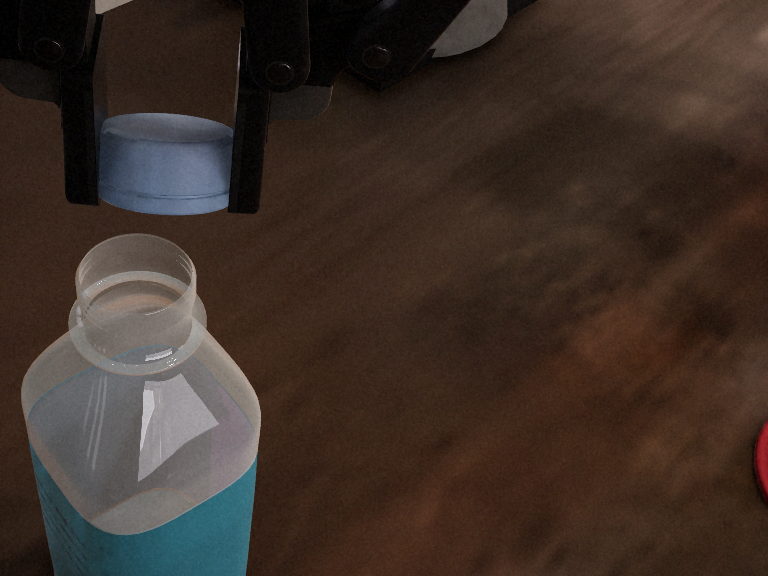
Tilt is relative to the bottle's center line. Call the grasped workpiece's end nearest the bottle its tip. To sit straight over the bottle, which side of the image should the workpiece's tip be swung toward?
Right

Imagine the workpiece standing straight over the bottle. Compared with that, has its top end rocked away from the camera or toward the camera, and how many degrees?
Away from the camera, 25.3 degrees.

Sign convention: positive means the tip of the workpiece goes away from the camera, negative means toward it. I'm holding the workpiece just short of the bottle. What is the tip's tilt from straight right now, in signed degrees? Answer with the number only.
-25.3

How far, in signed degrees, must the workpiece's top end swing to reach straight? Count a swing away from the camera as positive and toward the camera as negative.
-25.3°

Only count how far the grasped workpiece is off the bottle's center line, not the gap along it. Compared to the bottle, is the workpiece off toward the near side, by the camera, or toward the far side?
Toward the far side, 11.5 mm.

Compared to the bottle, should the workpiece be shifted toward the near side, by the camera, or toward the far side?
Toward the near side, 11.5 mm.

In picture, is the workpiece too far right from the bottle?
Yes

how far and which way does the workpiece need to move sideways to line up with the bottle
7.2 mm left

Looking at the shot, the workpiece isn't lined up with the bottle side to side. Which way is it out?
Right
